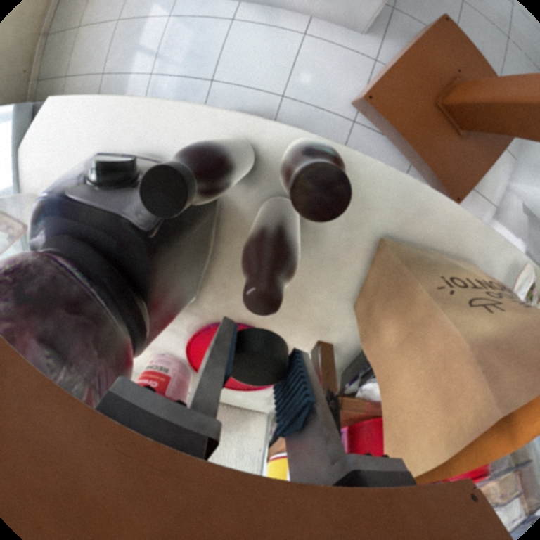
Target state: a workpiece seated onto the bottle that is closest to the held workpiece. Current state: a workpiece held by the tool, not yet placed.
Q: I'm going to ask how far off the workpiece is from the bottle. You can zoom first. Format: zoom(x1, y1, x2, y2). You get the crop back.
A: zoom(190, 260, 320, 390)
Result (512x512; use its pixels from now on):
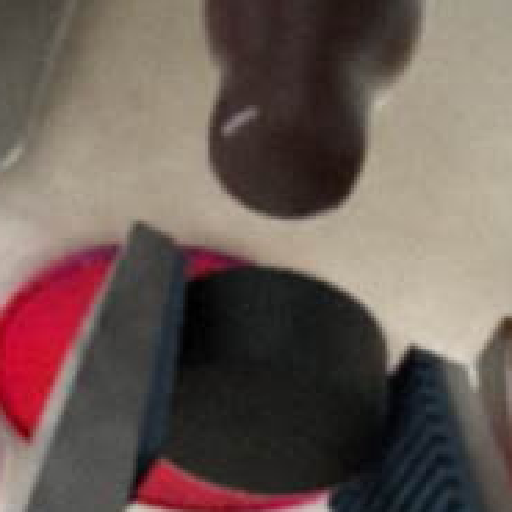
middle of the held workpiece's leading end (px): x=270, y=345
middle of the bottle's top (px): x=281, y=174
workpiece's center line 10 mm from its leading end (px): x=260, y=404
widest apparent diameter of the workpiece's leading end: 238 px
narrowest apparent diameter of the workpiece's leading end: 148 px
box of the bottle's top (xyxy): [216, 121, 347, 223]
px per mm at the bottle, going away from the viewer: 4.8
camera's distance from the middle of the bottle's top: 16.1 cm
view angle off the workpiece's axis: 51°
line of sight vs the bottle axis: 39°
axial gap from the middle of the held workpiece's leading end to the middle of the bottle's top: 36.8 mm
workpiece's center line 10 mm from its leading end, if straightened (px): x=260, y=403
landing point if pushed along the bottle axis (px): x=300, y=173

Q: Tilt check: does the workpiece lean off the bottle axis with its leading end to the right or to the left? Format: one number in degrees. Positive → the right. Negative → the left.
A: 0

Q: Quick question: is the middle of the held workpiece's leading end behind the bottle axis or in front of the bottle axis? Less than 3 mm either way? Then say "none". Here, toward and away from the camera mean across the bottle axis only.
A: none
